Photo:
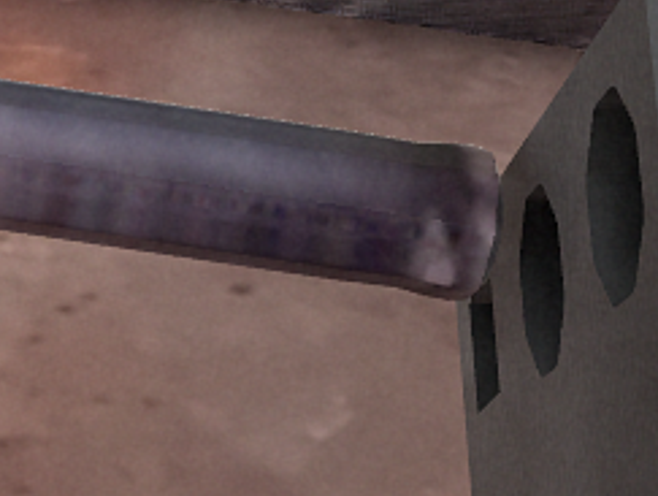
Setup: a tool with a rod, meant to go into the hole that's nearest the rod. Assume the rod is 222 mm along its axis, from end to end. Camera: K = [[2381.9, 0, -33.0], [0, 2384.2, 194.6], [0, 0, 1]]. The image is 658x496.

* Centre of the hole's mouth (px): (541, 280)
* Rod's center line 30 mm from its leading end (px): (133, 174)
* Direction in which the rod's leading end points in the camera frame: [0.99, 0.15, 0.00]
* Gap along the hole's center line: 4.9 mm
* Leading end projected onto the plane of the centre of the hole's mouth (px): (550, 226)

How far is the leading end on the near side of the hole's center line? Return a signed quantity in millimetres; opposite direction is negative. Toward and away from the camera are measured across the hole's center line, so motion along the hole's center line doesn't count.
4.1

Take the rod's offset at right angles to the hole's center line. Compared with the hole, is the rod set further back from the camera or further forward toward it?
Further forward

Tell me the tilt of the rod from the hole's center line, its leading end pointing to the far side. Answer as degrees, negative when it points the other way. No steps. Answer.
1

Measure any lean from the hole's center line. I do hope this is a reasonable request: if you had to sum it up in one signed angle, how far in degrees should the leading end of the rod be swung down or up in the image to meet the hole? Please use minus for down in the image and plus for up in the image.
+10°
